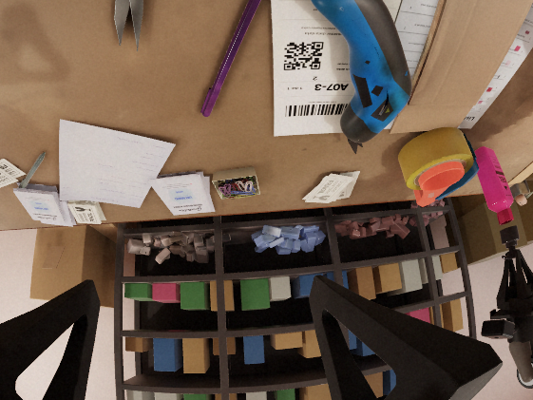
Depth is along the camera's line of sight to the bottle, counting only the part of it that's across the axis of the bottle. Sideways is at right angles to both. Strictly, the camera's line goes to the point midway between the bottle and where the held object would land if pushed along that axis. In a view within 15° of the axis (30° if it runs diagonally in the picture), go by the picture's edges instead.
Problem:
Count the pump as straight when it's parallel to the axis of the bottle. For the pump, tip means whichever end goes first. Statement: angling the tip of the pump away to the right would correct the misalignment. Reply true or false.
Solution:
false

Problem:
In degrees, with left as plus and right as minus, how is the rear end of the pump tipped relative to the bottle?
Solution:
+4°
